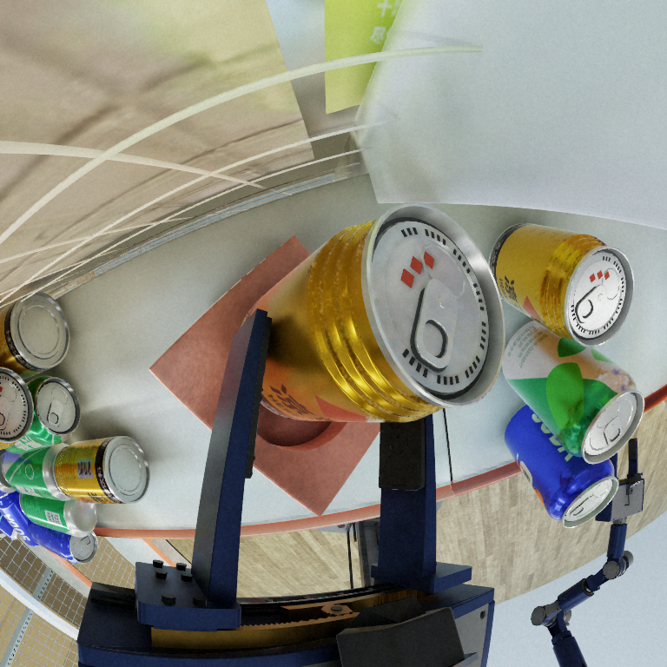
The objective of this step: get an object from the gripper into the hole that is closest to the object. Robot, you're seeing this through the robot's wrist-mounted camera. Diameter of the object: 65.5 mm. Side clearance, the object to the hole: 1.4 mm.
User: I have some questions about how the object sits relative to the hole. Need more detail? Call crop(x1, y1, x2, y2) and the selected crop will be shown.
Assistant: crop(170, 150, 540, 520)
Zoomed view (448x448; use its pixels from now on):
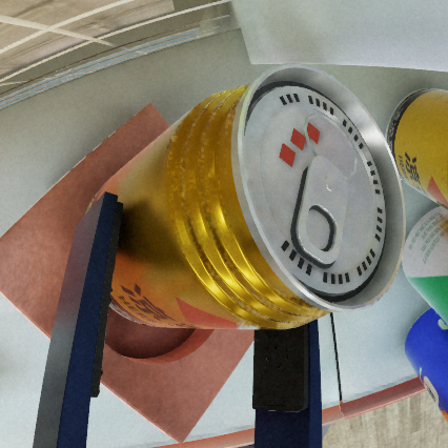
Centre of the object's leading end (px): [158, 244]
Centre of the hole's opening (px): [160, 282]
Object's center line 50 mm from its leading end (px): [233, 218]
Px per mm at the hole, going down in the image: 2.4
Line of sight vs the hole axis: 27°
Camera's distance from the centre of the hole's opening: 16.8 cm
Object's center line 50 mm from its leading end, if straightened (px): [235, 230]
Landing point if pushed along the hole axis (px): [153, 245]
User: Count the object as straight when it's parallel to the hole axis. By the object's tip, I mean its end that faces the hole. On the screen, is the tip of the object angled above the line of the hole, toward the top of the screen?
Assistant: No
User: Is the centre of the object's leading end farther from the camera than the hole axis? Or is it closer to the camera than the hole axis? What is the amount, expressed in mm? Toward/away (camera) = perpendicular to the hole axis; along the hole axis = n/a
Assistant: Closer, 1.8 mm
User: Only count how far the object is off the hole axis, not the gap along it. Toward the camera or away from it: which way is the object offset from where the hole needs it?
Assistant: Toward
